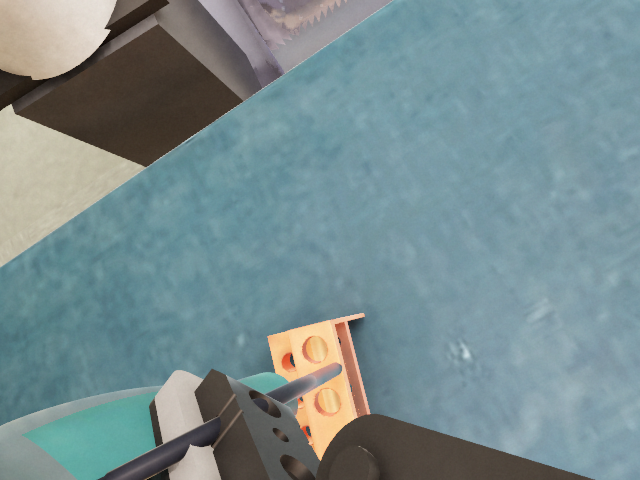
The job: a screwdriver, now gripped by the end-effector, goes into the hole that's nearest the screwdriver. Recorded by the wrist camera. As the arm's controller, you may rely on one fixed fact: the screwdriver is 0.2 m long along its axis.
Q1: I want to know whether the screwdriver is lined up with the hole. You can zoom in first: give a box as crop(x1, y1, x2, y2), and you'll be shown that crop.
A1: crop(260, 310, 420, 470)
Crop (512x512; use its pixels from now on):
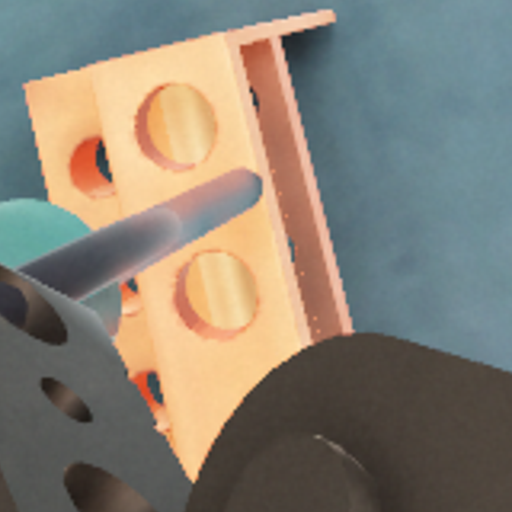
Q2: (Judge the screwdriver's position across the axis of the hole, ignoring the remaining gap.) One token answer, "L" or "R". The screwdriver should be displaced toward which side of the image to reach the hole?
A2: L
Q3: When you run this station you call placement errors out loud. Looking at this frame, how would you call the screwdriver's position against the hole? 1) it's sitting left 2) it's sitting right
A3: 2
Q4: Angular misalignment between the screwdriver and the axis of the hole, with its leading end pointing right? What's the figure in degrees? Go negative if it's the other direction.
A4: 1
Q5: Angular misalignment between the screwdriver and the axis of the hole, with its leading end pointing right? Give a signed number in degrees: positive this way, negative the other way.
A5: 1
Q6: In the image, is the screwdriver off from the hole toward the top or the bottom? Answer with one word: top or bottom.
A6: bottom
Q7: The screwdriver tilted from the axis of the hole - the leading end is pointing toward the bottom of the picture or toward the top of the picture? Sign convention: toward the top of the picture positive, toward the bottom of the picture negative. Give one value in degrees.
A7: -1
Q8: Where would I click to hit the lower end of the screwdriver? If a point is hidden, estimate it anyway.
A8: (256, 181)
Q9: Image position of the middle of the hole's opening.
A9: (174, 127)
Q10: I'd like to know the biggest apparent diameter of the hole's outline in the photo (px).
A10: 85
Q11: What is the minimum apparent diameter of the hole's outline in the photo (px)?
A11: 80
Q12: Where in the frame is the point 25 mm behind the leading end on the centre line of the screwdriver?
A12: (213, 203)
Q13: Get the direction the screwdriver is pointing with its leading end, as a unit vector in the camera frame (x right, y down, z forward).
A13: [0.26, 0.11, 0.96]
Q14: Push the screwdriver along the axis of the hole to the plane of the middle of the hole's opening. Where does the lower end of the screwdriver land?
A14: (268, 173)
